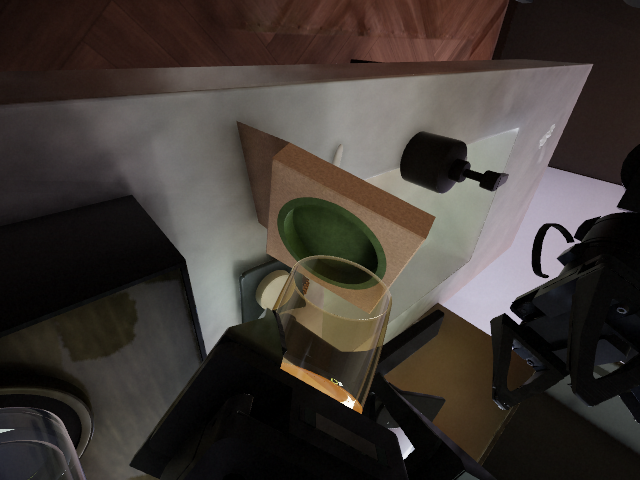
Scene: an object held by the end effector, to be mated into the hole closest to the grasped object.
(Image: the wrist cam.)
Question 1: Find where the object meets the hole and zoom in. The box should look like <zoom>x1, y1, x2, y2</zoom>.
<zoom>200, 180, 500, 480</zoom>
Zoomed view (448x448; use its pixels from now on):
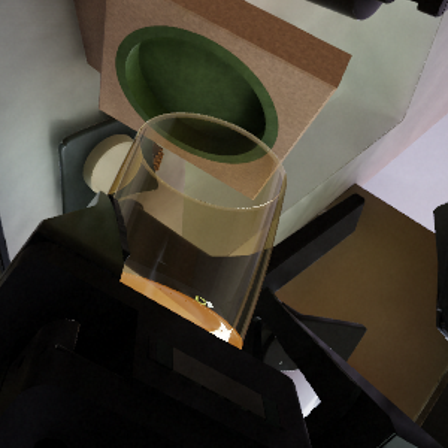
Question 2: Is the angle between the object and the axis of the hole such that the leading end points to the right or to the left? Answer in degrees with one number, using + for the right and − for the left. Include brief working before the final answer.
Leading end at (208, 165)
50 mm back along its center line: (171, 267)
If it were straight, that would be at (152, 259)
The difference has a component of 20.2 px to the right
At about 2.57 px/mm, that's 20.2 / 2.57 = 7.9 mm
Its back end leans asin(7.9 / 50) = 9° that way, so its leading end points to the left
Final answer: -9
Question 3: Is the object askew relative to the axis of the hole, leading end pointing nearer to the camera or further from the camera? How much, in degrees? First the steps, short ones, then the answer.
If it were straight, the object would be seen about 60° from end-on
It's seen about 58° from end-on
Its back end leans 60 - 58 = 2° nearer to the camera, so its leading end points further from the camera
Final answer: further, 2 degrees
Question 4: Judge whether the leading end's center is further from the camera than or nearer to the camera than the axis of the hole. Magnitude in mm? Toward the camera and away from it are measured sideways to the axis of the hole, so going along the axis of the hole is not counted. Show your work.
Leading end at (208, 165), hole at (191, 101)
Gap along the axis ≈ 15.9 mm
Pushed straight in, it lands at (223, 140)
Its miss has a component of 15.3 px further from the camera
Scale that way ≈ 1.21 px/mm
Offset = 15.3 / 1.21 = 12.6 mm
Final answer: further, 12.6 mm
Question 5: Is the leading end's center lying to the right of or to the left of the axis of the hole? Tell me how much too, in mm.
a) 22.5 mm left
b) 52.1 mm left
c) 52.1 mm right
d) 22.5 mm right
d
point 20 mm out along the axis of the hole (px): (170, 131)
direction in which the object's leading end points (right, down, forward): [0.33, -0.70, 0.64]
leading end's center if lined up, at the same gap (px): (174, 125)
